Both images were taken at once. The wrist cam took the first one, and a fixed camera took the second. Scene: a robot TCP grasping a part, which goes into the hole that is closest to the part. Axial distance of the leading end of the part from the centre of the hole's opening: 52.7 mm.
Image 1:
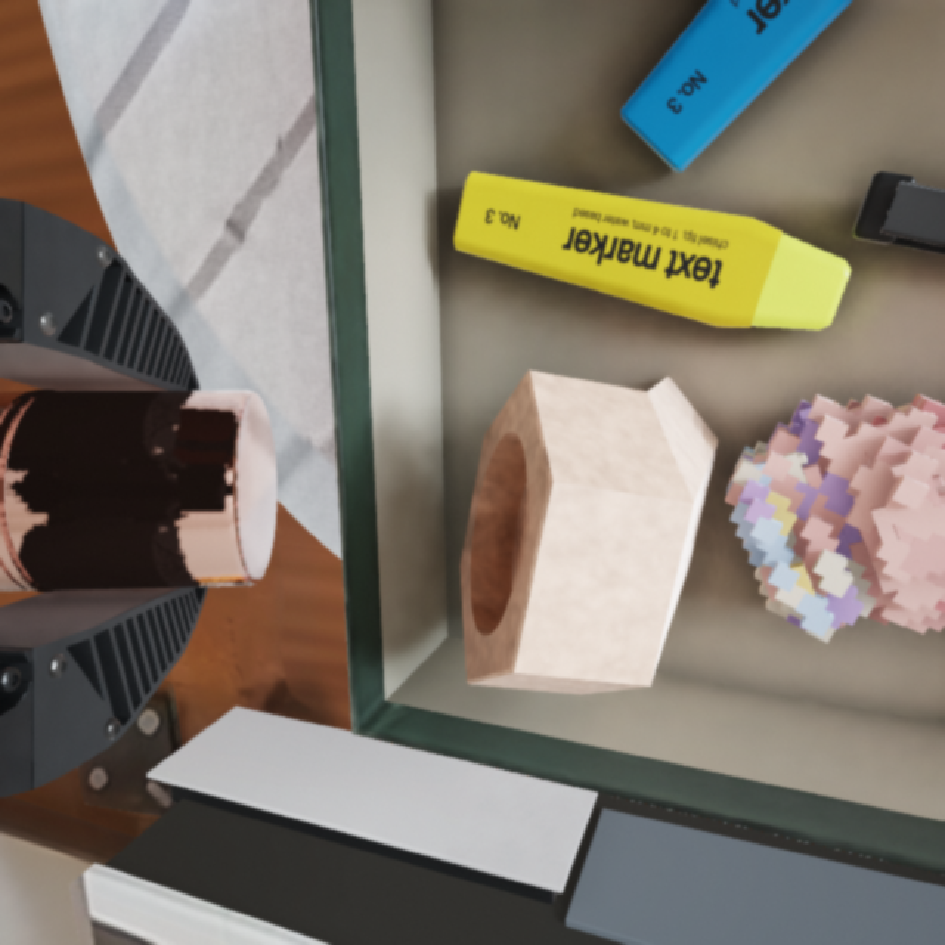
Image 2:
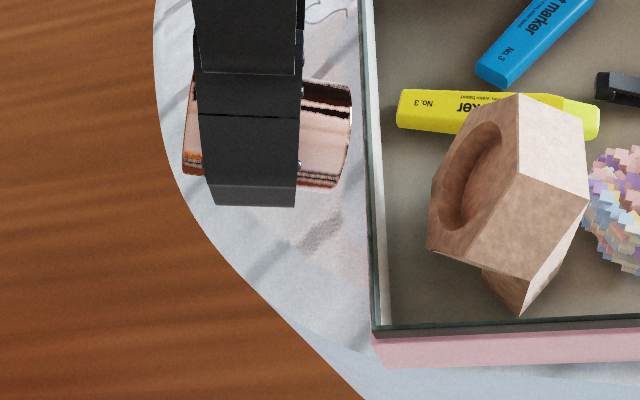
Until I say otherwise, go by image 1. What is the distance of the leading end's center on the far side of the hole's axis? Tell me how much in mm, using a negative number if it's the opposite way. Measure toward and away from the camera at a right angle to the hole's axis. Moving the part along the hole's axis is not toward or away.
7.7

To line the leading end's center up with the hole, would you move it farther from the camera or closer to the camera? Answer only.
closer

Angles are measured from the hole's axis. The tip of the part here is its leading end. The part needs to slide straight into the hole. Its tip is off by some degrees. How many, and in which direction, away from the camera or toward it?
8 degrees, toward the camera.

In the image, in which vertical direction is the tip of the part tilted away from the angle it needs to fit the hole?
Up

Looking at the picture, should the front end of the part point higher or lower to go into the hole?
lower
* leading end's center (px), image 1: (259, 487)
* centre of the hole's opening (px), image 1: (495, 532)
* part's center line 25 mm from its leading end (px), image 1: (142, 489)
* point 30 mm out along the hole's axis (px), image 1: (362, 513)
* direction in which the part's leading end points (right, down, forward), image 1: [1.00, -0.01, 0.07]
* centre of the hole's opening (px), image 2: (467, 176)
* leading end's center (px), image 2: (337, 139)
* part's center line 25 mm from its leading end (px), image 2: (274, 129)
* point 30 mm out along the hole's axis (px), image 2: (399, 149)
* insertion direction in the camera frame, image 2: [0.93, 0.33, 0.18]
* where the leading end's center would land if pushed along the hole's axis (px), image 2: (456, 184)
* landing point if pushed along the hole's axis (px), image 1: (489, 520)
